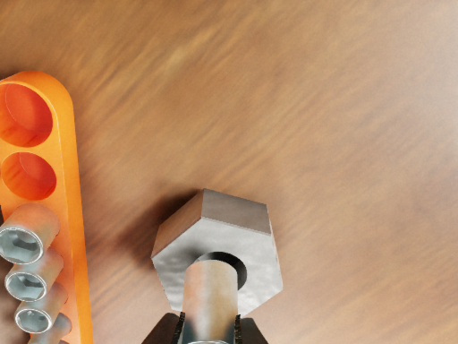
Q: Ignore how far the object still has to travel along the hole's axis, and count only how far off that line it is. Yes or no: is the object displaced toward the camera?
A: Yes
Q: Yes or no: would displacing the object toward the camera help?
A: No
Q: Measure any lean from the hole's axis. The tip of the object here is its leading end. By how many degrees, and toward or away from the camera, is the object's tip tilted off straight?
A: 18.0 degrees, toward the camera.
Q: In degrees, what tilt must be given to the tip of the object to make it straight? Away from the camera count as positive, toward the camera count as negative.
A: +18.0°
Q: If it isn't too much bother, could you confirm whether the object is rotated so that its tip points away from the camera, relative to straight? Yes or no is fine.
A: No
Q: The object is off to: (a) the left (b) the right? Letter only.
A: a
